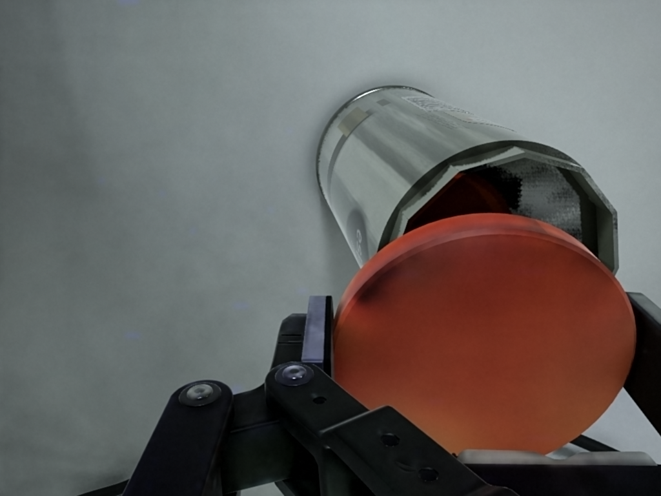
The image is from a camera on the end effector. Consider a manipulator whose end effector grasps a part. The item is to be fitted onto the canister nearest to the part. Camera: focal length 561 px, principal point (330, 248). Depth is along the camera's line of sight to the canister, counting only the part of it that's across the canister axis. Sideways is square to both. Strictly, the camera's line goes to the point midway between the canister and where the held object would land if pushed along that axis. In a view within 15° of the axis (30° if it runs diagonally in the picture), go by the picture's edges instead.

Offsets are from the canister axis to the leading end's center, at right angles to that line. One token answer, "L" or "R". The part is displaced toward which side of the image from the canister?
L
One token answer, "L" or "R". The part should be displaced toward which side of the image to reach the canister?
R
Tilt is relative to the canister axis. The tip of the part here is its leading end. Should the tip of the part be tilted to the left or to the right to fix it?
The tip should be tilted to the left.
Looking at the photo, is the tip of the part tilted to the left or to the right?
To the right.
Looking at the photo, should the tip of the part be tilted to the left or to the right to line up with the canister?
To the left.
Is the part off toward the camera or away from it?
away
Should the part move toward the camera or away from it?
toward
